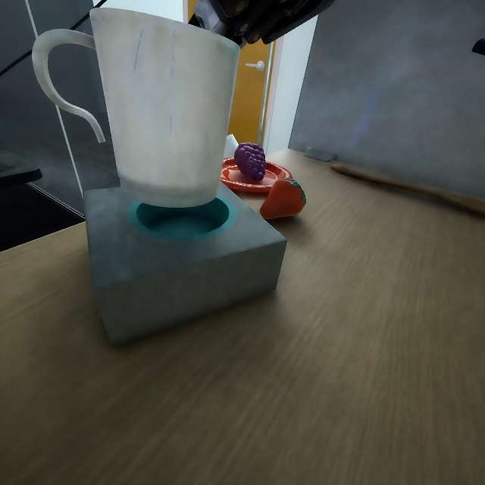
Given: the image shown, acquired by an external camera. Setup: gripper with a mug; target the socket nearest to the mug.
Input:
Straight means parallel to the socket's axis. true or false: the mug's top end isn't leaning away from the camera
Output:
false

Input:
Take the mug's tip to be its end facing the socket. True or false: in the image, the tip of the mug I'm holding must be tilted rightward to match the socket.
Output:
True

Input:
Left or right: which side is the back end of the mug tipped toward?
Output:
Right

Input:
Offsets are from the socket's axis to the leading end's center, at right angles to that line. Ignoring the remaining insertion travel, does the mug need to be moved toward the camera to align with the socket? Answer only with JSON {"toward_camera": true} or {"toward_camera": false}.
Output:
{"toward_camera": false}

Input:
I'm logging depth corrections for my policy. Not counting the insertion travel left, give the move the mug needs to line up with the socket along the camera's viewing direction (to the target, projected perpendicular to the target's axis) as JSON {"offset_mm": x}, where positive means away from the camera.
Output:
{"offset_mm": 3.4}

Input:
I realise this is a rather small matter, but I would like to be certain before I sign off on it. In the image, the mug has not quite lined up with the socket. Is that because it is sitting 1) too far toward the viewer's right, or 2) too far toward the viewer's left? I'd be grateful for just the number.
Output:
2

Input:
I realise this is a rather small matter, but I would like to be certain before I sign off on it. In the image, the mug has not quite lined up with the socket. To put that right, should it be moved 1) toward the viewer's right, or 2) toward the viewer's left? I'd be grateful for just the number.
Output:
1

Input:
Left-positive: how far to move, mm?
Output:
-8.2 mm
